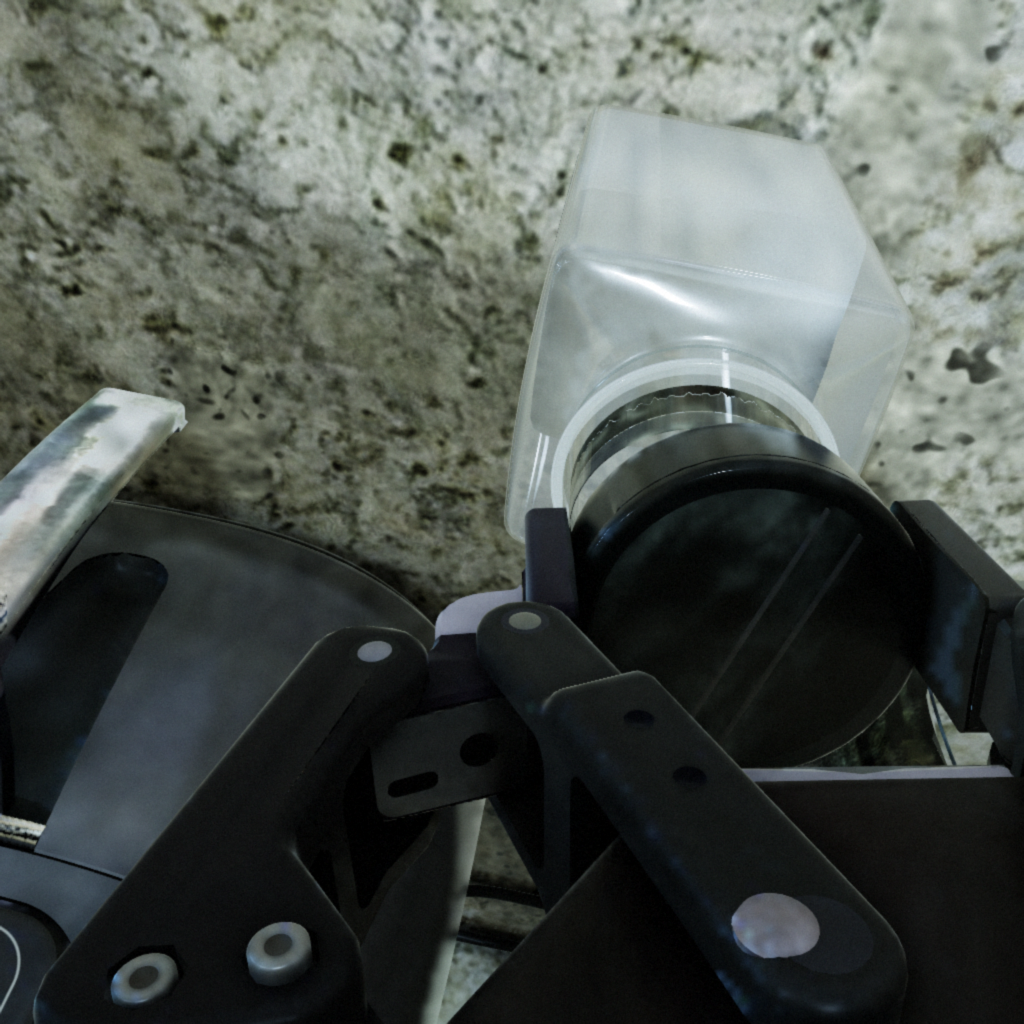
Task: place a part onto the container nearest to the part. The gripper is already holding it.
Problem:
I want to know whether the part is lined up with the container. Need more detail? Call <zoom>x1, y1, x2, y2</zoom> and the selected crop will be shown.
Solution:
<zoom>460, 310, 1010, 860</zoom>
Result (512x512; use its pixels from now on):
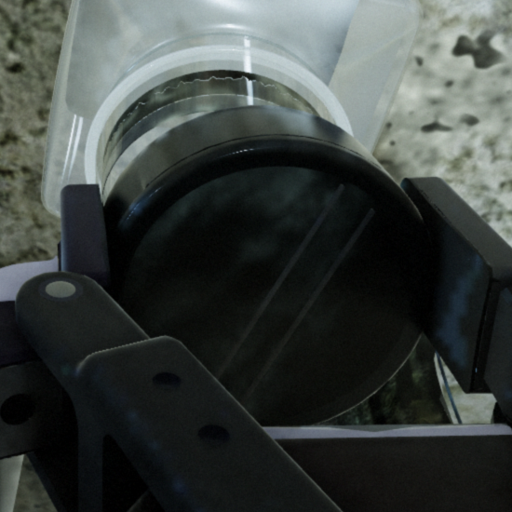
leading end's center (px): (245, 247)
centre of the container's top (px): (218, 212)
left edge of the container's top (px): (94, 219)
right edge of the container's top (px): (349, 205)
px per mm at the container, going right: 5.2
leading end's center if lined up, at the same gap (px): (220, 253)
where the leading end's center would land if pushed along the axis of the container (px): (242, 207)
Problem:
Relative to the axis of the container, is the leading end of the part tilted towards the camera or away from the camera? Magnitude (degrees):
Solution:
away, 11°
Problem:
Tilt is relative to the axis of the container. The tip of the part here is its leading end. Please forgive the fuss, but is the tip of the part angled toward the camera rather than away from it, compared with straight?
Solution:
No
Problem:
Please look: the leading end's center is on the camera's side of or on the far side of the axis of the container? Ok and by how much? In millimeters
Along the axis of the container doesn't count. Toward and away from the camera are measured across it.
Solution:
camera's side, 1 mm
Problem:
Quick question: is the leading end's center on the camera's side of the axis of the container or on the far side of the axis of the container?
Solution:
camera's side
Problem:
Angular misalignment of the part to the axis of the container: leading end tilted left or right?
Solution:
left
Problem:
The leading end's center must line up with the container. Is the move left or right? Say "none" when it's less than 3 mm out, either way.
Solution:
left
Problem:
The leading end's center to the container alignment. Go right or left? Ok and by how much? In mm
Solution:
left, 4 mm
